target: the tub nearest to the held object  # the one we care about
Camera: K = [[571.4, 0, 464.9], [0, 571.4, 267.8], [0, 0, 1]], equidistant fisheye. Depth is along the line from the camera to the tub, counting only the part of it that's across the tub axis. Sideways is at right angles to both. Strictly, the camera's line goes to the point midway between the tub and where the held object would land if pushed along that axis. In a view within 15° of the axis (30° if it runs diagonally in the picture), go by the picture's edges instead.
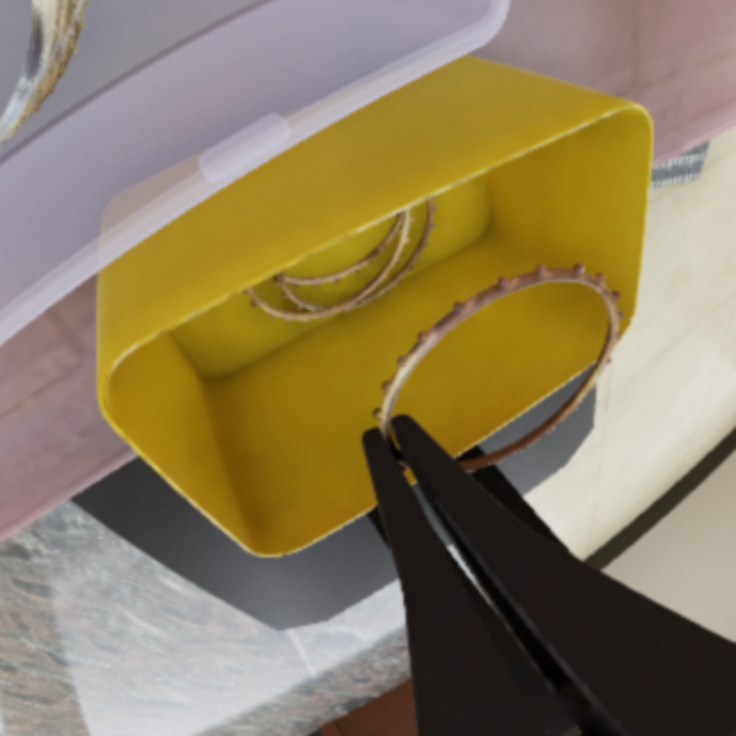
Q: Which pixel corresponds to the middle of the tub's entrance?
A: (442,355)
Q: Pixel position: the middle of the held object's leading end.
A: (504,379)
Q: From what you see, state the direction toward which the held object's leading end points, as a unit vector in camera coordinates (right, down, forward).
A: [-0.46, -0.56, 0.69]
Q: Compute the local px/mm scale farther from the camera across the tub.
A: 2.7
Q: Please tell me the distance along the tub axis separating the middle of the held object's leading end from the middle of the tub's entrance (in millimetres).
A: 15.0
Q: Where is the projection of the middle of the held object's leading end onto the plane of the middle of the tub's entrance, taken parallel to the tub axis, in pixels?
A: (463,336)
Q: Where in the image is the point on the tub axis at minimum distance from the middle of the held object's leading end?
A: (482,399)
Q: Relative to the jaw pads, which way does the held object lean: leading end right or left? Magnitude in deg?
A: Hard to tell from this view: somewhere between 34.0° left and 10.0° right. A closer look or another angle would help.
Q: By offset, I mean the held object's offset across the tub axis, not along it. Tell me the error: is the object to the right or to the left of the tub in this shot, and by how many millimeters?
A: To the right, 6.0 millimeters
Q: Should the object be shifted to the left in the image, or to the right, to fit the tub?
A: It should be shifted to the left.
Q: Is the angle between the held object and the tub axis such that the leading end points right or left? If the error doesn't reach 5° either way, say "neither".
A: right
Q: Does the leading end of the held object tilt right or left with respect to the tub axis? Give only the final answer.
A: right
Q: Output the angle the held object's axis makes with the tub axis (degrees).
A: 6.3
